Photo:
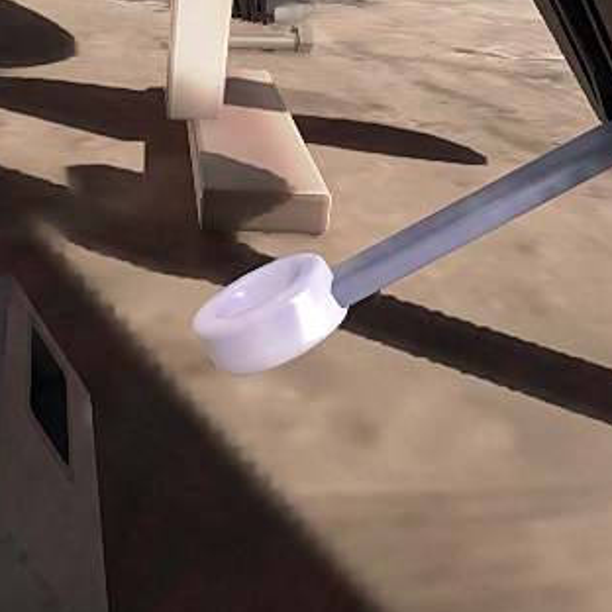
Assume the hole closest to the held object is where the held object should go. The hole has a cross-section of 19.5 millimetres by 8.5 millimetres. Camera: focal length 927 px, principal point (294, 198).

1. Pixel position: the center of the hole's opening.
(49, 391)

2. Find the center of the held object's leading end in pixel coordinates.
(203, 348)

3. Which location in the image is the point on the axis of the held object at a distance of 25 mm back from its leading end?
(388, 250)

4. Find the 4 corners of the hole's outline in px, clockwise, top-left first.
(32, 323), (65, 375), (69, 469), (29, 411)

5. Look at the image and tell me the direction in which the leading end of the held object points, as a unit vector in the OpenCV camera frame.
[-0.88, 0.46, -0.07]

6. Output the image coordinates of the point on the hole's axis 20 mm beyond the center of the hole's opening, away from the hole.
(206, 312)

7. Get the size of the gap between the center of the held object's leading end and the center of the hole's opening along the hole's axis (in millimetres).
17.6

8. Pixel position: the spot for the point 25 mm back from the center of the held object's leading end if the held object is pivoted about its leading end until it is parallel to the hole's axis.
(390, 253)

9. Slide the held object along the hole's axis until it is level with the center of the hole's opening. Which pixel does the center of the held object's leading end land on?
(68, 417)

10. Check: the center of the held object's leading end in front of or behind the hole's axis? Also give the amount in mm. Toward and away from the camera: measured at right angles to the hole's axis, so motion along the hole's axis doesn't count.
2.7 mm behind

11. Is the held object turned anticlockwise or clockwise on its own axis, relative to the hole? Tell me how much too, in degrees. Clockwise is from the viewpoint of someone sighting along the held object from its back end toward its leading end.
13° clockwise

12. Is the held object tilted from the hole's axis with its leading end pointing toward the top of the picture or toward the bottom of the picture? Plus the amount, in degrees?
1° down

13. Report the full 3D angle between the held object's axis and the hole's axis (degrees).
1
